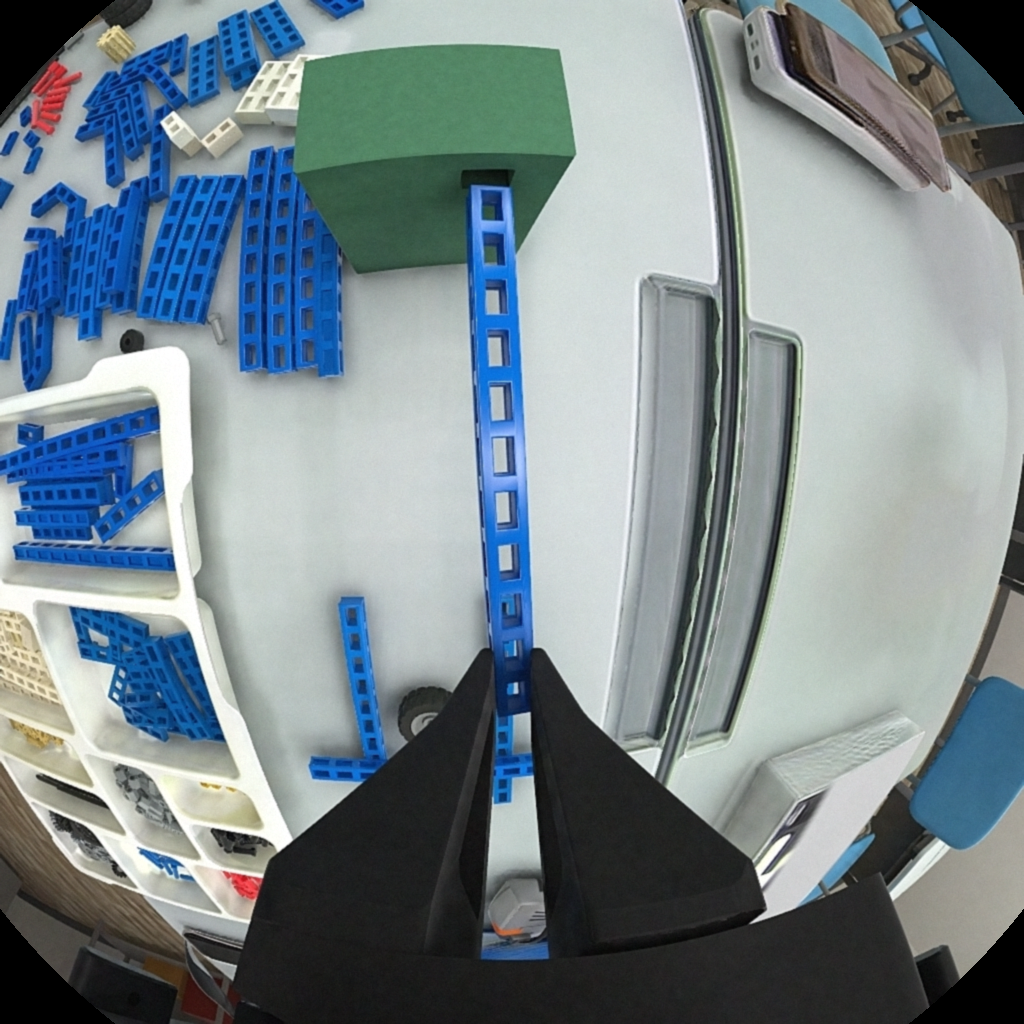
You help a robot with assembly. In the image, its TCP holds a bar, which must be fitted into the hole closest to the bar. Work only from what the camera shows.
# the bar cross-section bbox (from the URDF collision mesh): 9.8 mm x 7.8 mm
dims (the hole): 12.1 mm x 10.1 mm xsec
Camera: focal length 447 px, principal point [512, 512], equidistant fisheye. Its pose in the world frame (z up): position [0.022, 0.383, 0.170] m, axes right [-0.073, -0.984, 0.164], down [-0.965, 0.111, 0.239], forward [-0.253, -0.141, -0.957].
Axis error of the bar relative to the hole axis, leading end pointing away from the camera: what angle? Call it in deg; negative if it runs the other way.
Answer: 5

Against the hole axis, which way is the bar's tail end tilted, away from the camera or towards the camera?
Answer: towards

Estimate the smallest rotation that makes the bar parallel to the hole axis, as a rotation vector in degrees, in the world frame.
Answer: [0, -5, 2]

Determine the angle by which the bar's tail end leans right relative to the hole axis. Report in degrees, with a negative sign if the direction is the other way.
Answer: -1

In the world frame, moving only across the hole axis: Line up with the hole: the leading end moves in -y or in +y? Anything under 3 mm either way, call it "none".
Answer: none

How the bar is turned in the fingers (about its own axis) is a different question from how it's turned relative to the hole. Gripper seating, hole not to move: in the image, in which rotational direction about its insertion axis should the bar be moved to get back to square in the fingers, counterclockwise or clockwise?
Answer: Counterclockwise

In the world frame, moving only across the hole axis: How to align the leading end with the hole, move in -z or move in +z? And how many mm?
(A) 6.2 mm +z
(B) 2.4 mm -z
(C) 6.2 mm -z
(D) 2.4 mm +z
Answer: D

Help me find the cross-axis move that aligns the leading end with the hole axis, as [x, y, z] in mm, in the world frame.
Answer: [0.0, 0.5, 2.4]

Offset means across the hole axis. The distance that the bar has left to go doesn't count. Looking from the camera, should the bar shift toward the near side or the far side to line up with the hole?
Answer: Near side

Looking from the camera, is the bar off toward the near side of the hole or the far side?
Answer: Far side

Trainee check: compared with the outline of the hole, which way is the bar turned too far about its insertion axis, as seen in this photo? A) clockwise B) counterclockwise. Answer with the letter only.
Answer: A

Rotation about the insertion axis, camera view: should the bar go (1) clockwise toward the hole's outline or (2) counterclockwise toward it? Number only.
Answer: 2

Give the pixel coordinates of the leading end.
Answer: [488, 192]

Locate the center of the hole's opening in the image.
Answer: [486, 179]

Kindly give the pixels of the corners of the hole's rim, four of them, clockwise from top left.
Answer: [461, 169], [515, 169], [508, 188], [459, 188]

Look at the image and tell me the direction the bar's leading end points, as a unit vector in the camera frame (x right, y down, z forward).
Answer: [-0.05, -0.98, -0.17]

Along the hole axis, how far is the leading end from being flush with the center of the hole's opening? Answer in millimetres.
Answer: 2.7 mm

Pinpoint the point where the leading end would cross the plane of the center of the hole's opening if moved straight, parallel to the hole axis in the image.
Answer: [487, 183]

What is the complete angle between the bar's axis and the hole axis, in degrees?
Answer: 5°
